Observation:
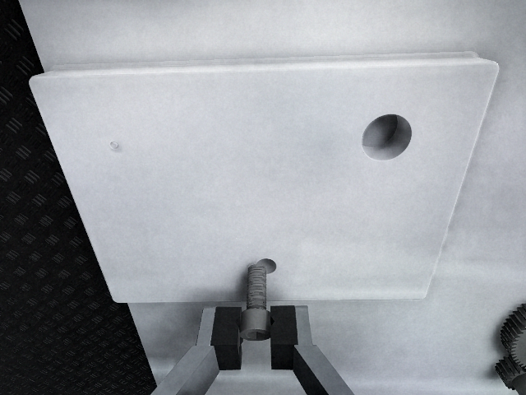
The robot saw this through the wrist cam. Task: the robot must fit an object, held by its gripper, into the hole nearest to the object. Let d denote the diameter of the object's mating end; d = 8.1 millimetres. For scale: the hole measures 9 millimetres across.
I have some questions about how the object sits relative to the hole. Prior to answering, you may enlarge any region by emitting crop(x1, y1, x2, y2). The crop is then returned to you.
crop(190, 230, 320, 360)
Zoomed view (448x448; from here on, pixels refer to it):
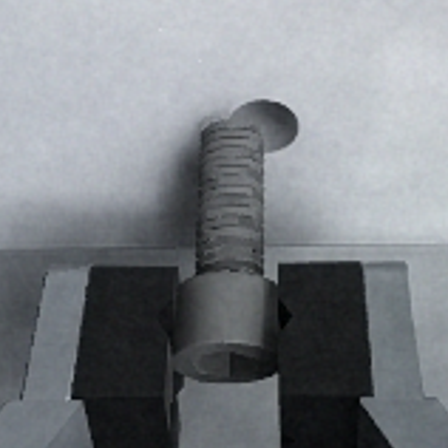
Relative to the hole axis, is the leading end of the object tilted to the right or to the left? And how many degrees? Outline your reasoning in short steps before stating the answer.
Leading end at (232, 136)
20 mm back along its center line: (229, 290)
If it were straight, that would be at (227, 262)
The difference has a component of 2.2 px to the right
At about 8.81 px/mm, that's 2.2 / 8.81 = 0.2 mm
Its tail end leans asin(0.2 / 20) = 1° that way, so its leading end points to the left
Final answer: 1 degree left
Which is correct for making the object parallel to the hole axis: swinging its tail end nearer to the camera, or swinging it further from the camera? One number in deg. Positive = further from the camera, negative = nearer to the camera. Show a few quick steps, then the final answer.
Leading end at (232, 136)
20 mm back along its center line: (229, 290)
If it were straight, that would be at (227, 262)
The difference has a component of 34.4 px further from the camera
At about 6.0 px/mm, that's 34.4 / 6.0 = 5.7 mm
Its tail end leans asin(5.7 / 20) = 17° that way, so its leading end points nearer to the camera
Final answer: -17
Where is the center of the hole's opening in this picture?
(263, 127)
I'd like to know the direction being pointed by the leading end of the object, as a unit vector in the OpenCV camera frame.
[0.01, -0.73, 0.68]
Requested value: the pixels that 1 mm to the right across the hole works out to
7.7
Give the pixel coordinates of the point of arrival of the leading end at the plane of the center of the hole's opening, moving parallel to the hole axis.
(232, 126)
